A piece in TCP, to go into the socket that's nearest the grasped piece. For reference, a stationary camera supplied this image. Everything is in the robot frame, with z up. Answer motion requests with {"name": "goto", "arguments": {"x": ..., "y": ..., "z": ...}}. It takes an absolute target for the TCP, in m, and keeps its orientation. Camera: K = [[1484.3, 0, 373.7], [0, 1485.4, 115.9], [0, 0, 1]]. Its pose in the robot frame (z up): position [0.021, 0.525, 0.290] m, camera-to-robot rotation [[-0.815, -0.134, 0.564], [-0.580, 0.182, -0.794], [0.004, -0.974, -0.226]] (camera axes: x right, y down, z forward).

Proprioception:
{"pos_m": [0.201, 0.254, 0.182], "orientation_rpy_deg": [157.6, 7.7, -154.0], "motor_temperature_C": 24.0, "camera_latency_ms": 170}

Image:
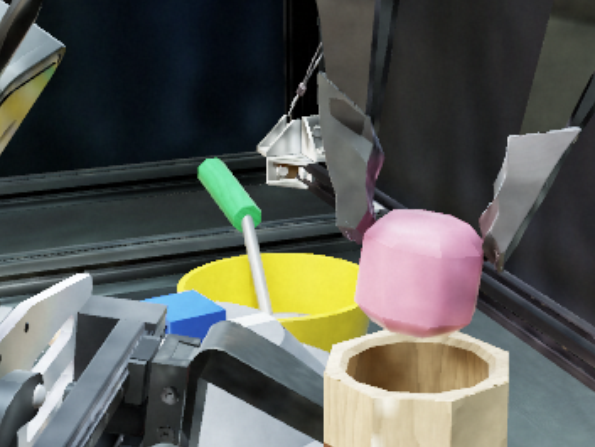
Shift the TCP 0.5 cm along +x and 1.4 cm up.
{"name": "goto", "arguments": {"x": 0.206, "y": 0.254, "z": 0.196}}
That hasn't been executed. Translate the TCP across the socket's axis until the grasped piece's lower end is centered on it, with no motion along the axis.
{"name": "goto", "arguments": {"x": 0.198, "y": 0.255, "z": 0.182}}
